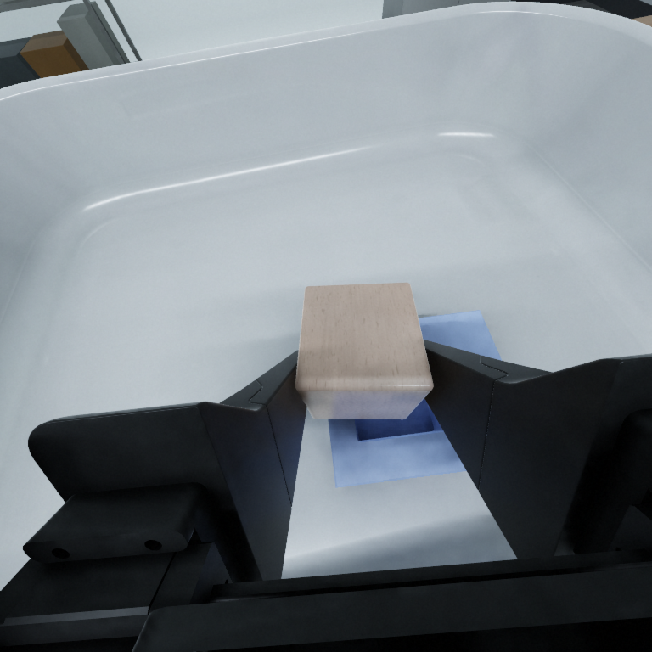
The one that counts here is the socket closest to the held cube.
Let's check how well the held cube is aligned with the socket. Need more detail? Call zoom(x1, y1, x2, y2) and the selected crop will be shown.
zoom(200, 250, 520, 570)
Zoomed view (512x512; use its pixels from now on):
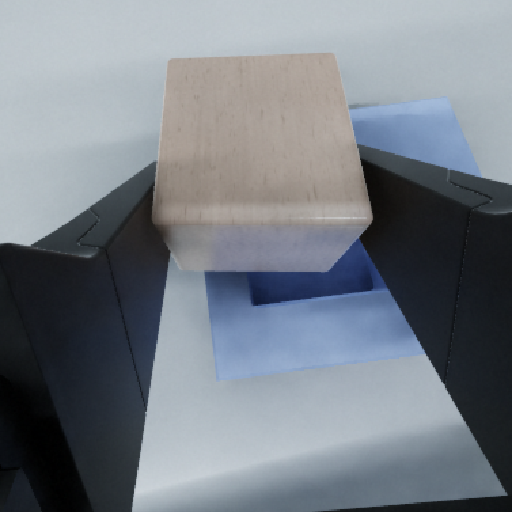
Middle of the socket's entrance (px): [310, 219]
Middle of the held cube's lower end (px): [249, 199]
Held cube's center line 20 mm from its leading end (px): [251, 172]
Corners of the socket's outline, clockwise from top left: [228, 160], [359, 143], [405, 289], [252, 309]
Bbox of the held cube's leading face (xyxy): [178, 138, 330, 272]
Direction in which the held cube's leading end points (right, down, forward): [0.08, 0.55, 0.83]
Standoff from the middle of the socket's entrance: 12 mm
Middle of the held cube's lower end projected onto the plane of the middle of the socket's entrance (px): [247, 206]

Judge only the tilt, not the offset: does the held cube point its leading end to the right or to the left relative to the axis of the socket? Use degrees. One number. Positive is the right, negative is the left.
+1

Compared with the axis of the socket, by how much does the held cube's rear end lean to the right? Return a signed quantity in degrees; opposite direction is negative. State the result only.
-1

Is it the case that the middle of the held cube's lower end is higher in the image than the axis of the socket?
Yes

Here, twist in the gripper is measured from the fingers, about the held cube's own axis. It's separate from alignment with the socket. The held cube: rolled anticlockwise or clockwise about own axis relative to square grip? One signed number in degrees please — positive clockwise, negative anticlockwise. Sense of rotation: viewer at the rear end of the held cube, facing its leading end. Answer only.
+6

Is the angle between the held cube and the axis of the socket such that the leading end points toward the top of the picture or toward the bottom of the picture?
Down

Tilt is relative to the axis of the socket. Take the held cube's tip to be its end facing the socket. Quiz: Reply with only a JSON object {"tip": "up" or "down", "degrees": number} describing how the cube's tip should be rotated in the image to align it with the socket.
{"tip": "up", "degrees": 9}

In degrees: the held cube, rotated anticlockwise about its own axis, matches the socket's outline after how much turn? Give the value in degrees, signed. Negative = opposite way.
+8
